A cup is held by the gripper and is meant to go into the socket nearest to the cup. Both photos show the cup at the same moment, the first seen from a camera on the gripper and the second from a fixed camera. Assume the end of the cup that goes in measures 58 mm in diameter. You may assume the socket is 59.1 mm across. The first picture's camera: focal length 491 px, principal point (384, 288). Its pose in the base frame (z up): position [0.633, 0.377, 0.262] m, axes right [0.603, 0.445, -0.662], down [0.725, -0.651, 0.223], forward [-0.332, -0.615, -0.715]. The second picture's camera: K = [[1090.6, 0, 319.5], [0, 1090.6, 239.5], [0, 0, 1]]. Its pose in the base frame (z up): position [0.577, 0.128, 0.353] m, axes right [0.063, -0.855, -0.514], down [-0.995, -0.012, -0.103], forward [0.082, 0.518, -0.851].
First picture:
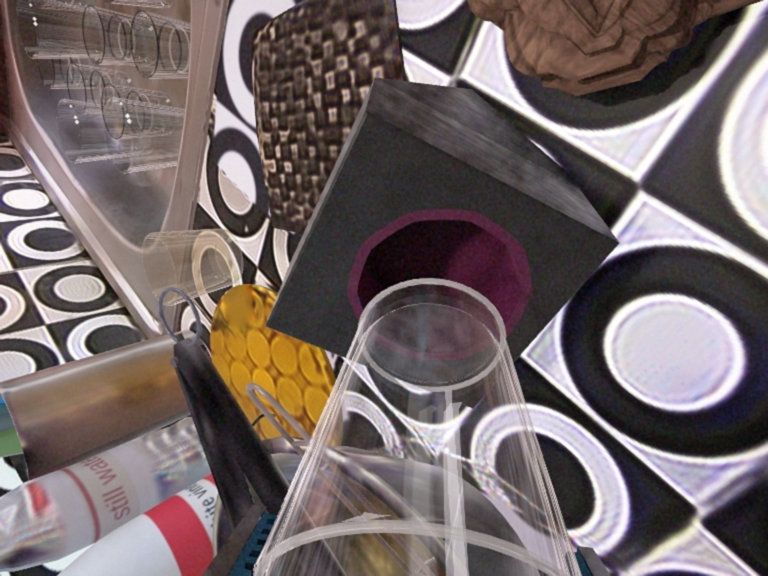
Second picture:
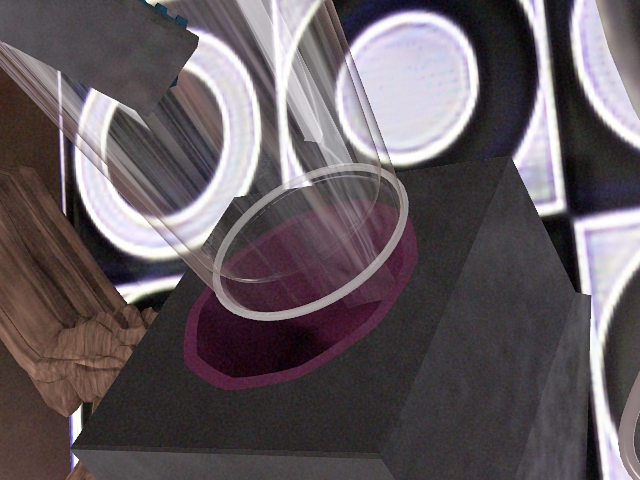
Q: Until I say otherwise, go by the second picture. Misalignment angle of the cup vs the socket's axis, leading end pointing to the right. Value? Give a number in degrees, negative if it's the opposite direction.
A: 0

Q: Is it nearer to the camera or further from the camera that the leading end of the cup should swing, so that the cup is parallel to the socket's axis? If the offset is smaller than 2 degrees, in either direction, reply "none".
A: Nearer

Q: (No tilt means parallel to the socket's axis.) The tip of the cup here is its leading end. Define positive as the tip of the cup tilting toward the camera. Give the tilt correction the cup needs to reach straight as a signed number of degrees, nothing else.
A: 4
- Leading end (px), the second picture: (309, 240)
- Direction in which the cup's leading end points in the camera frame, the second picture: [0.43, 0.70, 0.58]

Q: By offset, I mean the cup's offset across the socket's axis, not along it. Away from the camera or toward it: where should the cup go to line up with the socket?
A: Away from it
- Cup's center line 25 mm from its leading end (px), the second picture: (262, 164)
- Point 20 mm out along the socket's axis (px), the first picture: (441, 326)
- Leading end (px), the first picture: (430, 337)
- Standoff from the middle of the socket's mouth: 13.2 mm
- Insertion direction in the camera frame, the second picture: [0.45, 0.73, 0.51]
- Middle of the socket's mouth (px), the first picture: (438, 292)
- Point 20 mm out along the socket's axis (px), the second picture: (258, 230)
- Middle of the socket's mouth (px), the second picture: (296, 288)
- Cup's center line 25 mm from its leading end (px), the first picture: (427, 390)
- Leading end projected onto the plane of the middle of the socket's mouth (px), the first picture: (429, 315)
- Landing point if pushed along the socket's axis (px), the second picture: (334, 279)
